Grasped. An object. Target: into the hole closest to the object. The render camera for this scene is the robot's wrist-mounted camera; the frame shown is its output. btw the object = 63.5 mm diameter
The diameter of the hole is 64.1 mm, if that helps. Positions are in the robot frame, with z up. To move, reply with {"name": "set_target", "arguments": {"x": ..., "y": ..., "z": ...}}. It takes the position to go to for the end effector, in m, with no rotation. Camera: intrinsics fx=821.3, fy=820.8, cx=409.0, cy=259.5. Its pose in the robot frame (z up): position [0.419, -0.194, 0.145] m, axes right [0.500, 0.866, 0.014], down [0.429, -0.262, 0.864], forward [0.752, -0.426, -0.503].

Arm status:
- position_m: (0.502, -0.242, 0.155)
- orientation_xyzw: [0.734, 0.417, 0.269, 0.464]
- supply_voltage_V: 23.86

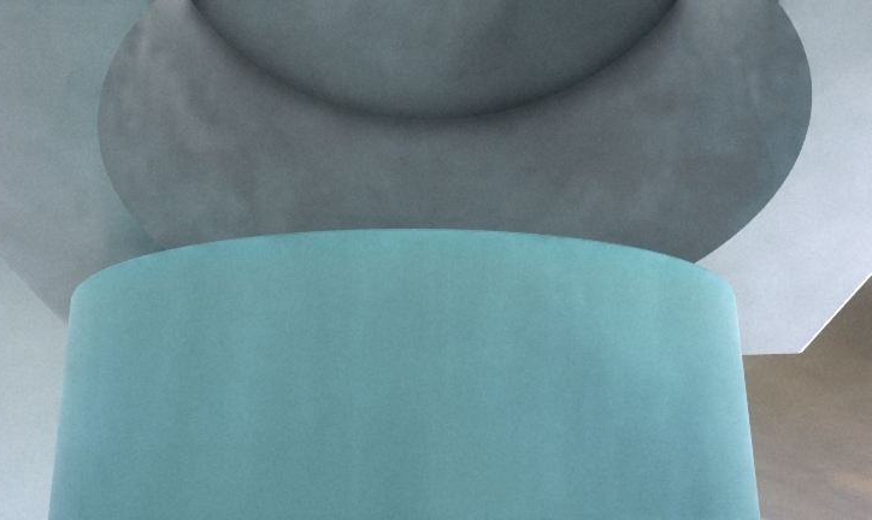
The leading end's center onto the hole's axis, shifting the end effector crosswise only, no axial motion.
{"name": "set_target", "arguments": {"x": 0.494, "y": -0.232, "z": 0.155}}
